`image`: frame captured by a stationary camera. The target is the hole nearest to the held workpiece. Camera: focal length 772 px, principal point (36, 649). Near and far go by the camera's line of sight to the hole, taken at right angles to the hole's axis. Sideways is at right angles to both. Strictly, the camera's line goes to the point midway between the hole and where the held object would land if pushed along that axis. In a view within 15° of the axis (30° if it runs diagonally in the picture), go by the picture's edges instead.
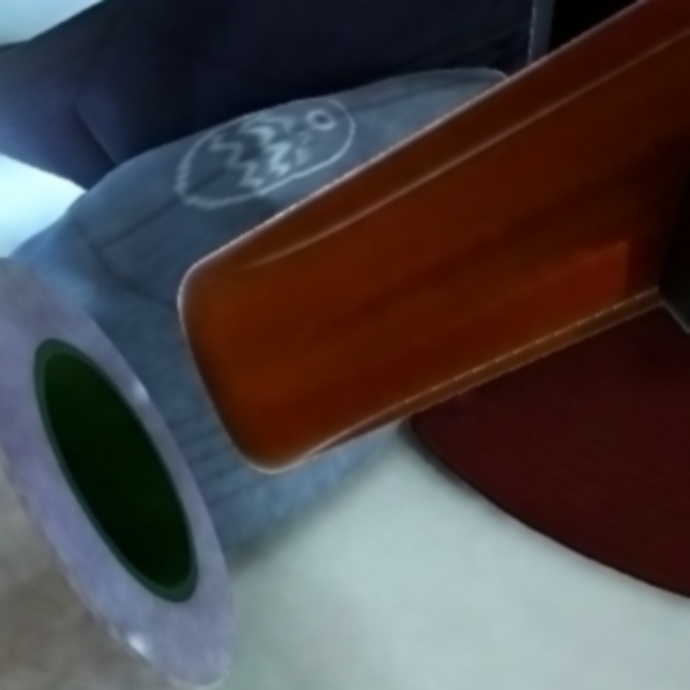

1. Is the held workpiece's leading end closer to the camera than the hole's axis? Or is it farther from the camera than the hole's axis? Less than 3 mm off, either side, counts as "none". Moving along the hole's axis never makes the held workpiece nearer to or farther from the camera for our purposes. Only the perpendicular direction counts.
farther

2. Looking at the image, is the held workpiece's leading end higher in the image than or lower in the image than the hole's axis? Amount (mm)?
higher, 3.8 mm

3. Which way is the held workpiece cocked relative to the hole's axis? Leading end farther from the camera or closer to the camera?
closer

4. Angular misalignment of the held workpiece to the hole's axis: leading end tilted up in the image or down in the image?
up
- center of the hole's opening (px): (124, 470)
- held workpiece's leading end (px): (213, 384)
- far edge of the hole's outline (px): (154, 450)
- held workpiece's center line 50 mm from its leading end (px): (641, 165)
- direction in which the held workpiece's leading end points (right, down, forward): [-0.84, 0.34, 0.42]
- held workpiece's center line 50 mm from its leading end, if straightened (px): (641, 123)
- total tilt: 6°
